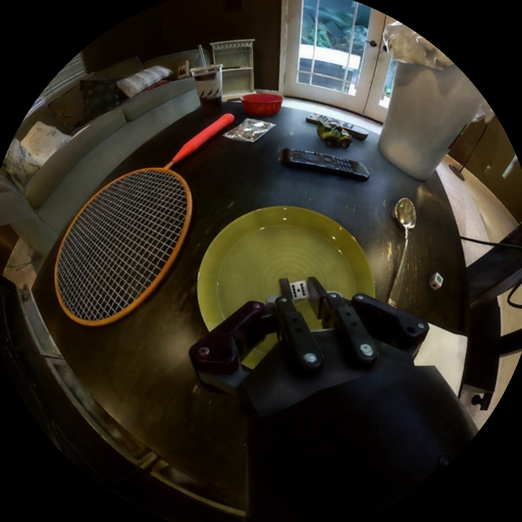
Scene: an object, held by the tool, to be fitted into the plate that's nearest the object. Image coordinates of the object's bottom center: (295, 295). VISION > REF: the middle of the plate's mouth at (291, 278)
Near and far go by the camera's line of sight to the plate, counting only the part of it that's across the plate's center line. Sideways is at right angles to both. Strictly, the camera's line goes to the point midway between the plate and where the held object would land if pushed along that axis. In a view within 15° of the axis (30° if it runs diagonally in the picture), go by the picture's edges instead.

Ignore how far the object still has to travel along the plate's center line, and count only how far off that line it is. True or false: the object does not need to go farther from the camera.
False

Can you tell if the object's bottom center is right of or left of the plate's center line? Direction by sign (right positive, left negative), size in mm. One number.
+11

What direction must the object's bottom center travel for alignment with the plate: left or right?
Left

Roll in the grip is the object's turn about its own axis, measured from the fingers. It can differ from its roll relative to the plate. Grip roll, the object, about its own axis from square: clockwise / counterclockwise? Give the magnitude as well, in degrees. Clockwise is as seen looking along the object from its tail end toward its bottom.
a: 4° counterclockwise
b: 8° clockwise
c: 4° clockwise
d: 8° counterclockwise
d

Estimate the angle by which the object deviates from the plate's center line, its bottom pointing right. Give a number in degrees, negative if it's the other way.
+1
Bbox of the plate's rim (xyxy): [201, 209, 371, 372]
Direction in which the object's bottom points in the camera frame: [0.02, 0.46, 0.89]
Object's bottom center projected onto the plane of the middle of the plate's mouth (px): (295, 296)
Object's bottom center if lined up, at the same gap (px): (291, 277)
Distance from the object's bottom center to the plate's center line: 19 mm
